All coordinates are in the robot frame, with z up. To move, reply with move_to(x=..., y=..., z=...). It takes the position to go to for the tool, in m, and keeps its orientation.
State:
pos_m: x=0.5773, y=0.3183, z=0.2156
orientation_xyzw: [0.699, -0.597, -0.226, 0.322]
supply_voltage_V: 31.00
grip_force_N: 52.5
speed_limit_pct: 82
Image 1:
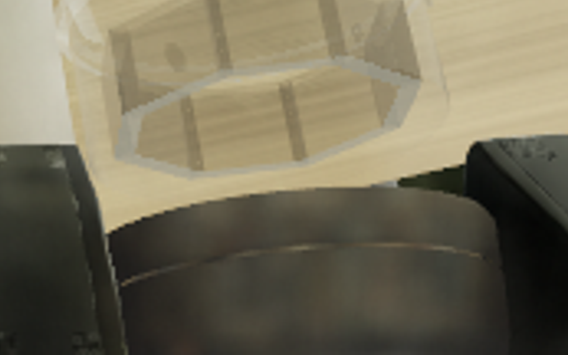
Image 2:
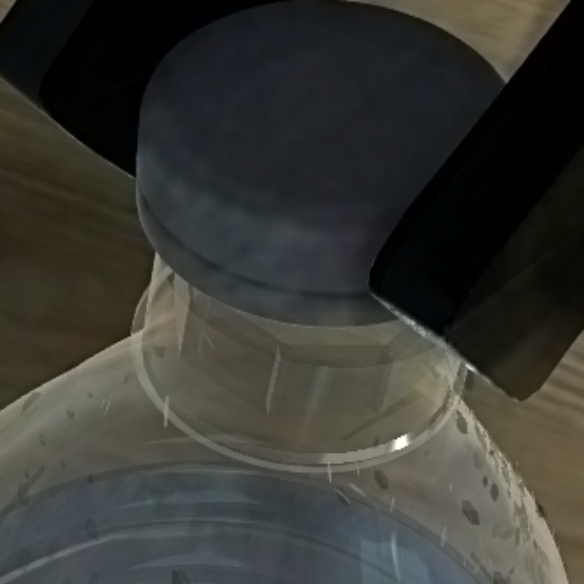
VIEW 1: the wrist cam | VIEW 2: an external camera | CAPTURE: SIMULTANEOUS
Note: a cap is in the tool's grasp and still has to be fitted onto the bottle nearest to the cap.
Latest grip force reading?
52.5 N
